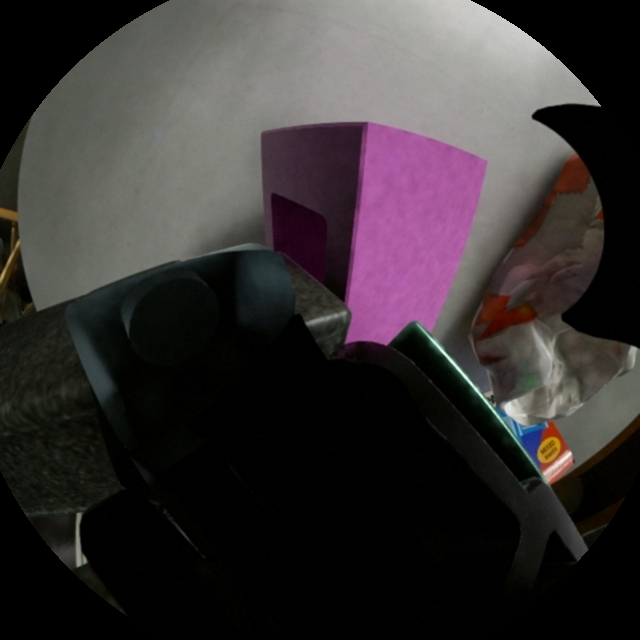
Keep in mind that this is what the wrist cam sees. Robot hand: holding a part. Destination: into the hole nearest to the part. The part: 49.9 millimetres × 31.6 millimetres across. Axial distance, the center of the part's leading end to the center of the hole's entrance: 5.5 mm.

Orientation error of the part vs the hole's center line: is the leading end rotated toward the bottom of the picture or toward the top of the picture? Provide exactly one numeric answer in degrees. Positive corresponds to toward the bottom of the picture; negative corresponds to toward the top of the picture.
4
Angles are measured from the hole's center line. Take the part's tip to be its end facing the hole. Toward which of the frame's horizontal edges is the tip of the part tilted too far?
Toward the bottom edge
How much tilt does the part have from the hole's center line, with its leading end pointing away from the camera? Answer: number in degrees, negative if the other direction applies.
7
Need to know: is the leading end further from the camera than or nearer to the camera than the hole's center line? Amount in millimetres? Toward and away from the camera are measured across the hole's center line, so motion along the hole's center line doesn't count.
Nearer, 2.8 mm
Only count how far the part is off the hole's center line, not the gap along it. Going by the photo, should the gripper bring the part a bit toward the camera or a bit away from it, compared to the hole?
A bit away from the camera, 2.8 mm.
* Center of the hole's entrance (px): [294, 282]
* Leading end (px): [303, 350]
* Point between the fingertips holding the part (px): [164, 374]
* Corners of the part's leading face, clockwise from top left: [284, 249], [359, 309], [321, 432], [277, 369]
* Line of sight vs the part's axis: 65°
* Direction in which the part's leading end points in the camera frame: [0.82, -0.24, 0.51]
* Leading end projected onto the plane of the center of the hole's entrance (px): [320, 343]
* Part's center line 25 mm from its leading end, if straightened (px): [221, 383]
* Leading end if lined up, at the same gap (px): [278, 287]
